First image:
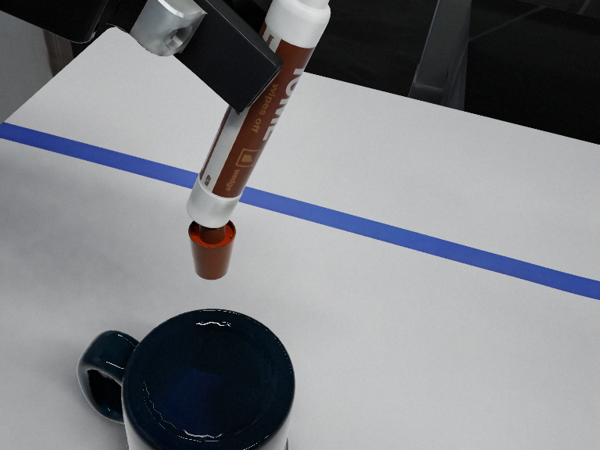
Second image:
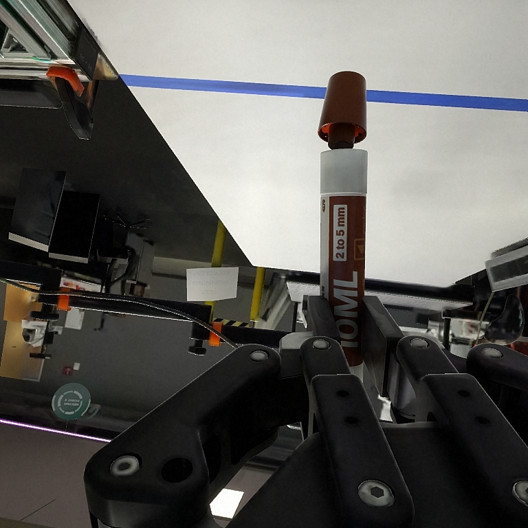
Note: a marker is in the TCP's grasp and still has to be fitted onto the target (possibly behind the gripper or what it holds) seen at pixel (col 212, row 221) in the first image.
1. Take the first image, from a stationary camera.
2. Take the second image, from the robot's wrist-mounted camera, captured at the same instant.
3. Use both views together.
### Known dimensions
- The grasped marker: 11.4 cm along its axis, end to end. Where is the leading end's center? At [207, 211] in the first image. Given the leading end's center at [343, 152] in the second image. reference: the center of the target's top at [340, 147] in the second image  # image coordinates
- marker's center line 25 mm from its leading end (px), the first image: [229, 165]
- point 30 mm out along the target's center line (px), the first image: [213, 162]
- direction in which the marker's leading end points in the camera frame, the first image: [-0.41, 0.66, 0.63]
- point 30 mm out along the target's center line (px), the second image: [332, 221]
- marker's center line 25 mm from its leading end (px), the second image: [342, 218]
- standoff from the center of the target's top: 0.3 cm
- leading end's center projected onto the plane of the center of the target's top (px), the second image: [344, 144]
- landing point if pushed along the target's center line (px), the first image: [207, 217]
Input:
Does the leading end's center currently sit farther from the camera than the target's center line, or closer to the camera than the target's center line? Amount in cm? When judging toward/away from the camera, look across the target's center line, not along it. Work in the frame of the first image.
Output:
0.2 cm farther
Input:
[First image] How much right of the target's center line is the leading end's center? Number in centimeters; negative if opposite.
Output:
-0.2
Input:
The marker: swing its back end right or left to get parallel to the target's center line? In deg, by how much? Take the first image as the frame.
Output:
17.4° left
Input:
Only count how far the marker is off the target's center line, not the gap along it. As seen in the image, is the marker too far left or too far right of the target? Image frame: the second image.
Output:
Too far right
